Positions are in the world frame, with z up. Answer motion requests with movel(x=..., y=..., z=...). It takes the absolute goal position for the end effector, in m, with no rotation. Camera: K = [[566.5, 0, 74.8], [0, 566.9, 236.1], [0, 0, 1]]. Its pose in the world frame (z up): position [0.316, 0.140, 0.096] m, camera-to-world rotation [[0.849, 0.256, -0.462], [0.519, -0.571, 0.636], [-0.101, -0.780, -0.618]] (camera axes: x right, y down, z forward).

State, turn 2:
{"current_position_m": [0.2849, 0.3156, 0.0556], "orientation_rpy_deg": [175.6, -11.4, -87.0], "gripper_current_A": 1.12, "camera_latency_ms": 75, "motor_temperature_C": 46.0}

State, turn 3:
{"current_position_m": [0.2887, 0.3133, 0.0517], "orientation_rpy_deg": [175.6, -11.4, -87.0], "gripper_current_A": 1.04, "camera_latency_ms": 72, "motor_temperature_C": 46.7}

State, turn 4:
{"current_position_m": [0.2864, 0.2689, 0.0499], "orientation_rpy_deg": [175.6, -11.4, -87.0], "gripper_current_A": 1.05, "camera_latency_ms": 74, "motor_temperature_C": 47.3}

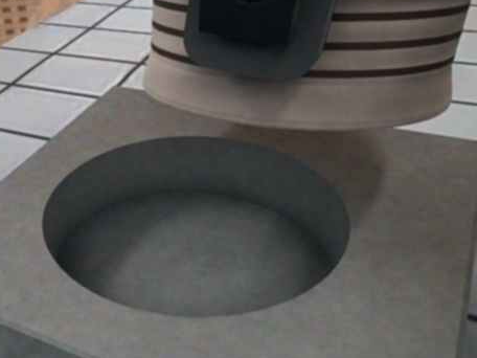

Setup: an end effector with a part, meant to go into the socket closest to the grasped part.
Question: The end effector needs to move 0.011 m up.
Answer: movel(x=0.2864, y=0.2689, z=0.0609)
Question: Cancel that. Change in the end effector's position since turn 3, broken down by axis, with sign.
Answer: [-0.0023, -0.0444, -0.0018]
